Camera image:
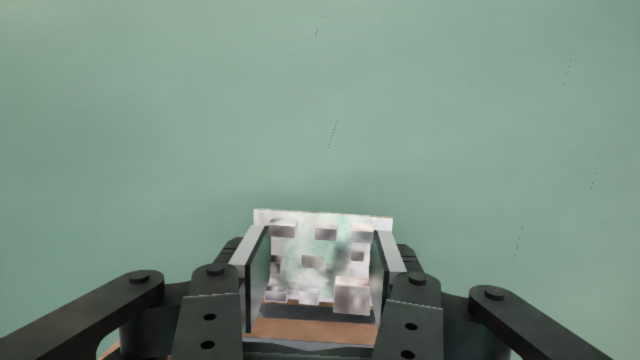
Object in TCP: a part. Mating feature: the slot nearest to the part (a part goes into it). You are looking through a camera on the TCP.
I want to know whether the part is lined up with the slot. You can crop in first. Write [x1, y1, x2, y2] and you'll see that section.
[130, 100, 390, 360]
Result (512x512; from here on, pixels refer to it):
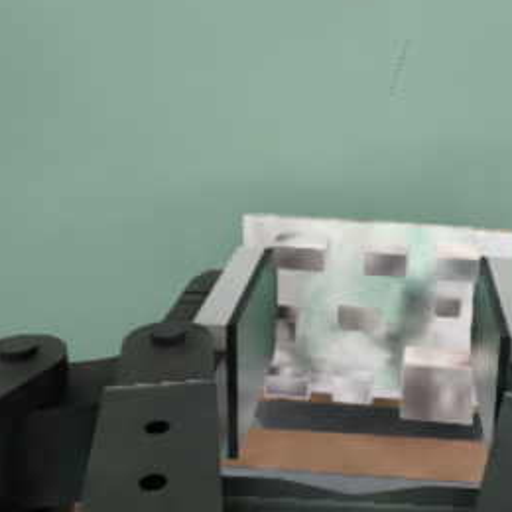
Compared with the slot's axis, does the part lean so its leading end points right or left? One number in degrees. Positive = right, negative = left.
-1
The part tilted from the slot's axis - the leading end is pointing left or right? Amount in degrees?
Left, 1 degree
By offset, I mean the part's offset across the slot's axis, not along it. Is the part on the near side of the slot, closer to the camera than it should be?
Yes
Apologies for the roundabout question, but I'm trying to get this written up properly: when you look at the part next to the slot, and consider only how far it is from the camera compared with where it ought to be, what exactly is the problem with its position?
It's too close to the camera
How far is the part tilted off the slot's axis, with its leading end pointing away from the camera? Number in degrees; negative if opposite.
10
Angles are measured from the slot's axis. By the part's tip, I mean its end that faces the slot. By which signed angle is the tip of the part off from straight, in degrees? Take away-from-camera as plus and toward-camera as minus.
+10°
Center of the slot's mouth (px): (372, 420)
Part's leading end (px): (371, 405)
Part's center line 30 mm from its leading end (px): (375, 270)
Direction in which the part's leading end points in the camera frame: [-0.03, 0.95, 0.32]
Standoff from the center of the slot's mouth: 4.3 mm
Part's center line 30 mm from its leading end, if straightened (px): (373, 260)
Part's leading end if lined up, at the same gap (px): (372, 400)
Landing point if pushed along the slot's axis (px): (371, 425)
